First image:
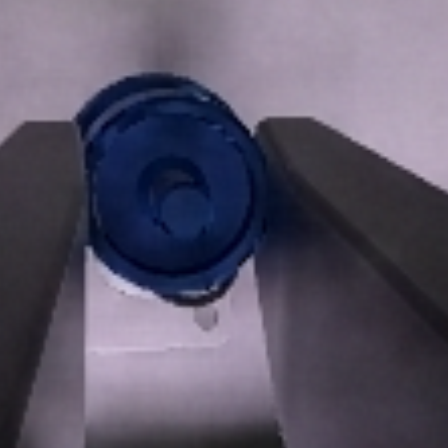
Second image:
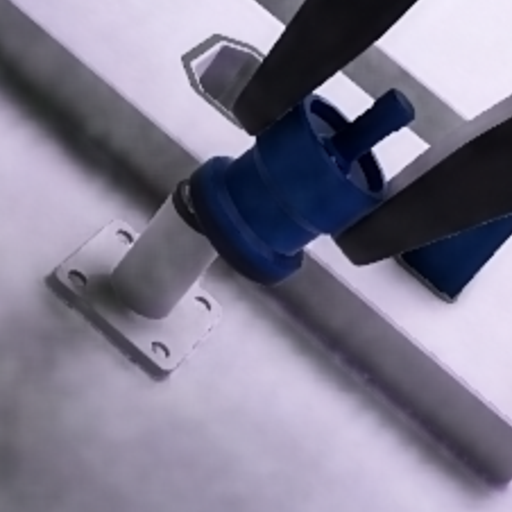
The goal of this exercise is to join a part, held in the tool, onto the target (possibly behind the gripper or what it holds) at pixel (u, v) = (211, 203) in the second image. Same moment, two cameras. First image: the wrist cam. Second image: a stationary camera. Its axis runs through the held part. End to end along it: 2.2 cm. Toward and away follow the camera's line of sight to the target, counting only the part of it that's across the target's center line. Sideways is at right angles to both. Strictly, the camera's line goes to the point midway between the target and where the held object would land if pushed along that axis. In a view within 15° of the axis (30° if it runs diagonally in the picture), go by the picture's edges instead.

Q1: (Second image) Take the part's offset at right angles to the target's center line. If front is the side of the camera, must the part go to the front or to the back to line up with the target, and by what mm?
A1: To the back, 7 mm.
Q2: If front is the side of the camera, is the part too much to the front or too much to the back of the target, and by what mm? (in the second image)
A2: Too much to the front, 7 mm.
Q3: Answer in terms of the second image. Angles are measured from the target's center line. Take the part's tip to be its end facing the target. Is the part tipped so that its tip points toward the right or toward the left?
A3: Its tip points toward the left.
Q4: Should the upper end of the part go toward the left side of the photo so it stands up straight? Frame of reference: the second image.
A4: Yes
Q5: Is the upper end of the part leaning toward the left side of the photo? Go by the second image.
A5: No
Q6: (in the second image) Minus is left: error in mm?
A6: 4 mm
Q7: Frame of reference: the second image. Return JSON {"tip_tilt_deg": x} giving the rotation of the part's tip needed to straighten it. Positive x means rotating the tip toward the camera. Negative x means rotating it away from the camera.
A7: {"tip_tilt_deg": -7.2}
